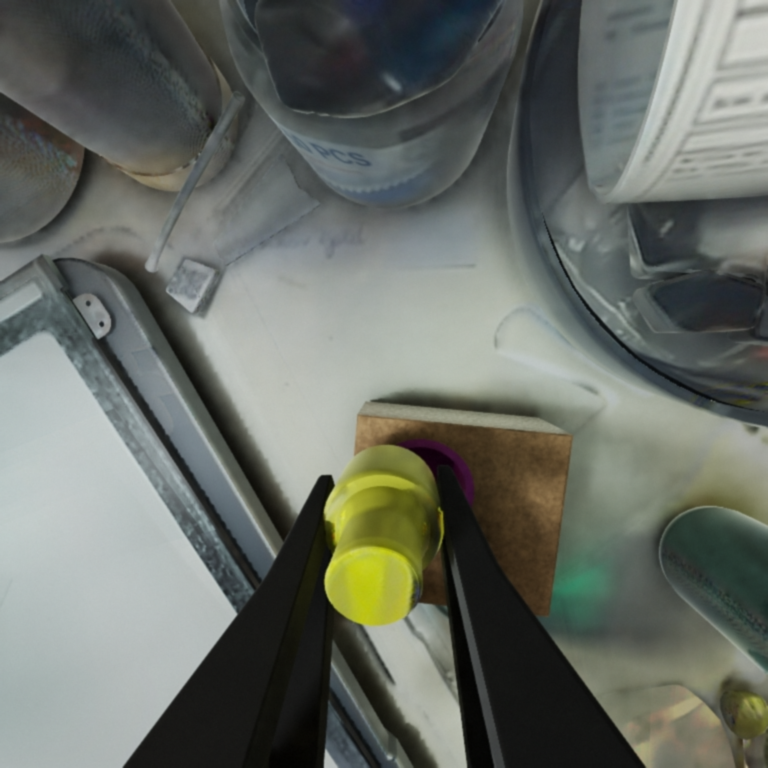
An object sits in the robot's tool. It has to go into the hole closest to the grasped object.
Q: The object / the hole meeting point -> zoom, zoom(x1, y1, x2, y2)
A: zoom(220, 330, 550, 660)
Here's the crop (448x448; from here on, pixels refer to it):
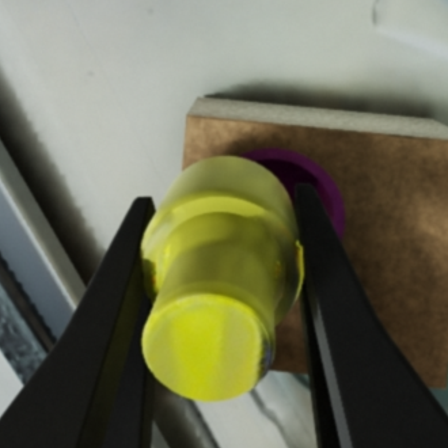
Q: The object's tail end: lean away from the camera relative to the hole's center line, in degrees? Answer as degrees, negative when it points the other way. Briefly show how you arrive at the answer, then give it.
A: If it were straight, the object would be seen about 20° from end-on
It's seen about 19° from end-on
Its tail end leans 20 - 19 = 1° closer to the camera, so its leading end points farther from the camera
=> -1
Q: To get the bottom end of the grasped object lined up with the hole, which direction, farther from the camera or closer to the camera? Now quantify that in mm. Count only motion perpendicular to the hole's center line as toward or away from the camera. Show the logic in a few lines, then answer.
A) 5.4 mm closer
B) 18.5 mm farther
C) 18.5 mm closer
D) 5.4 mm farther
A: Leading end at x=227, y=221, hole at x=272, y=220
Gap along the axis ≈ 15.3 mm
Pushed straight in, it lands at x=229, y=199
Its miss has a component of 21.9 px closer to the camera
Scale that way ≈ 4.09 px/mm
Offset = 21.9 / 4.09 = 5.4 mm
=> D
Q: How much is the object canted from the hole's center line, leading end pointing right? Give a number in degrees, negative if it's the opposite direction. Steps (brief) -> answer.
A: Leading end at x=227, y=221
30 mm back along its center line: x=218, y=285
If it were straight, that would be at x=222, y=287
The difference has a component of 4.8 px left
At about 6.27 px/mm, that's 4.8 / 6.27 = 0.8 mm
Its tail end leans asin(0.8 / 30) = 2° that way, so its leading end points right
=> 2
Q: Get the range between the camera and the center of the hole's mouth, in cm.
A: 14.1 cm
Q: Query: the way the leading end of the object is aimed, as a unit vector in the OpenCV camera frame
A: [0.06, -0.08, 0.99]
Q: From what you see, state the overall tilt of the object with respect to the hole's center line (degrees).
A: 2 degrees
